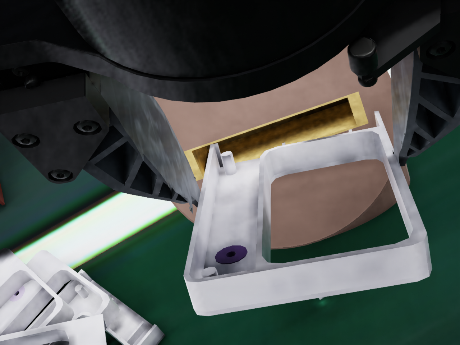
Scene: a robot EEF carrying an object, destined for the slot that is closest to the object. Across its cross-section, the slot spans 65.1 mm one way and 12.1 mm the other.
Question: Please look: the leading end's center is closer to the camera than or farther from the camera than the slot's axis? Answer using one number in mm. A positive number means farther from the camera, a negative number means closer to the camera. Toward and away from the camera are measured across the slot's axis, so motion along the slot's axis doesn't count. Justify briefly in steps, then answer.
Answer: Leading end at (295, 140), slot at (273, 138)
Gap along the axis ≈ 13.4 mm
Pushed straight in, it lands at (294, 128)
Its miss has a component of 7.6 px closer to the camera
Scale that way ≈ 2.37 px/mm
Offset = 7.6 / 2.37 = 3.2 mm
So: -3.2

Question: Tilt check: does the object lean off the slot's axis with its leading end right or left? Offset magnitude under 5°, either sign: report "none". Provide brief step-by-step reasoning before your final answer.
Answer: Leading end at (295, 140)
50 mm back along its center line: (300, 201)
If it were straight, that would be at (303, 198)
The difference has a component of 2.8 px left
At about 3.21 px/mm, that's 2.8 / 3.21 = 0.9 mm
Its back end leans asin(0.9 / 50) = 1° that way, so its leading end points right
So: none

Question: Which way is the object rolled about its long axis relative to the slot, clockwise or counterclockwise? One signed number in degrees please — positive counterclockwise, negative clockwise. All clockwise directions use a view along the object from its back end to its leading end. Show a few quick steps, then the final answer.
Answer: Across its leading end, its midline runs from (213, 157) to (380, 124)
Matched to the slot, that would run from (217, 166) to (378, 113)
So it's rolled about 8° clockwise
So: -8

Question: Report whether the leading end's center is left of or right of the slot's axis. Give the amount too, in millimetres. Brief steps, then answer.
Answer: Leading end at (295, 140), slot at (273, 138)
Gap along the axis ≈ 13.4 mm
Pushed straight in, it lands at (294, 128)
Its miss has a component of 21.8 px right
Scale that way ≈ 2.54 px/mm
Offset = 21.8 / 2.54 = 8.6 mm
So: 8.6 mm right

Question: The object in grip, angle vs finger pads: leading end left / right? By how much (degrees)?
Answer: 0°
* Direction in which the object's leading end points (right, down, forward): [0.05, -0.42, 0.91]
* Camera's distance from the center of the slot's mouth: 28.5 cm
